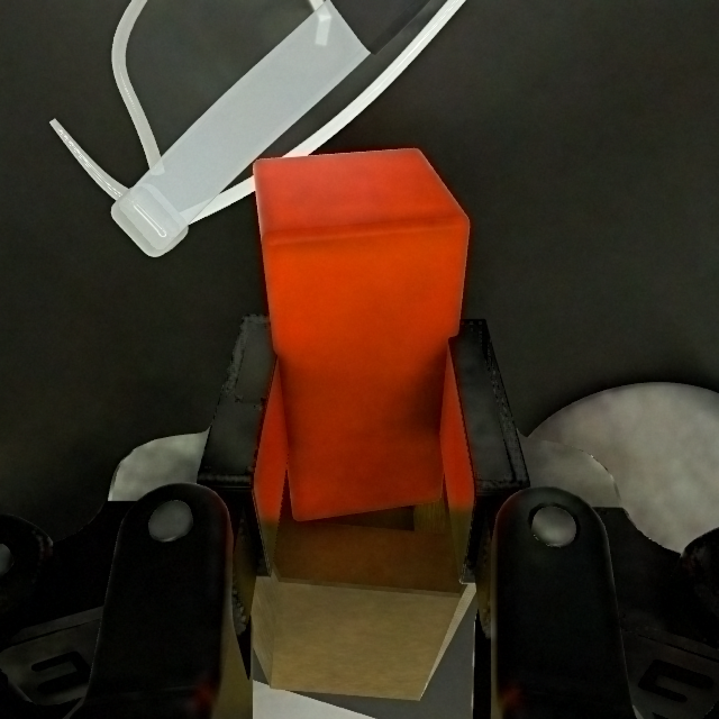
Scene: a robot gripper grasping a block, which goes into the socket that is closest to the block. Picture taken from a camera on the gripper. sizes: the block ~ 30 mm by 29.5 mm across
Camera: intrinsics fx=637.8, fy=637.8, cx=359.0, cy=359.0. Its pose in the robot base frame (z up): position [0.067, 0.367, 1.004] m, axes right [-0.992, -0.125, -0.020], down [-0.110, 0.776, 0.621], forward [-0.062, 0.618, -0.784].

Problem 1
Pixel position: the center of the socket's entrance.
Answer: (372, 468)
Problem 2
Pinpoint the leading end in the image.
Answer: (356, 459)
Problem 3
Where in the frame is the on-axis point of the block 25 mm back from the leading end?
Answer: (354, 367)
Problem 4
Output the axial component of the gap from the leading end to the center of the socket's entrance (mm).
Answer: 2.5
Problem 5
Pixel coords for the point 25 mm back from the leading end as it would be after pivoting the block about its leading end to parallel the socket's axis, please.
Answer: (371, 369)
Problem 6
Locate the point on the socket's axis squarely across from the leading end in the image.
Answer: (373, 460)
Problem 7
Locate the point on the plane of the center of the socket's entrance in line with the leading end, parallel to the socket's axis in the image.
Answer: (354, 467)
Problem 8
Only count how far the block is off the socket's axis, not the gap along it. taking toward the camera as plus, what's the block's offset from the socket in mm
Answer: +0.6 mm
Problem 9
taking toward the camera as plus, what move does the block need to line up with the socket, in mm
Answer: -0.6 mm
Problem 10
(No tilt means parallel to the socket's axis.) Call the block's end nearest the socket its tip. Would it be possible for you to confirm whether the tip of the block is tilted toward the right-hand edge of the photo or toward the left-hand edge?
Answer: It is tilted toward the right-hand edge.
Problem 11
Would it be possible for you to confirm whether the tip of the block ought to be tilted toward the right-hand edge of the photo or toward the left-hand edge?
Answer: It ought to be tilted toward the left-hand edge.
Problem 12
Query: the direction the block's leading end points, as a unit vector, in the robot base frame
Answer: [-0.13, 0.99, 0.01]
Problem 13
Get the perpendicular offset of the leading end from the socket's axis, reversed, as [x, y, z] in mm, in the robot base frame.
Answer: [-3.7, 0.0, -0.2]
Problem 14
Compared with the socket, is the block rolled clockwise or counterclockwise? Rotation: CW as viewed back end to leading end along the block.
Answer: Counterclockwise
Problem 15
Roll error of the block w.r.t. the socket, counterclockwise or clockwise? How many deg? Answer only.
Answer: 11° counterclockwise
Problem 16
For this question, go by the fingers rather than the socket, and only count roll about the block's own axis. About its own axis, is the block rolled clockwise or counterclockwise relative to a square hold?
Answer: Counterclockwise
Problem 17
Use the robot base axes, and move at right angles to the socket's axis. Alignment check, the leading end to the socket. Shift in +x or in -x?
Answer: -x
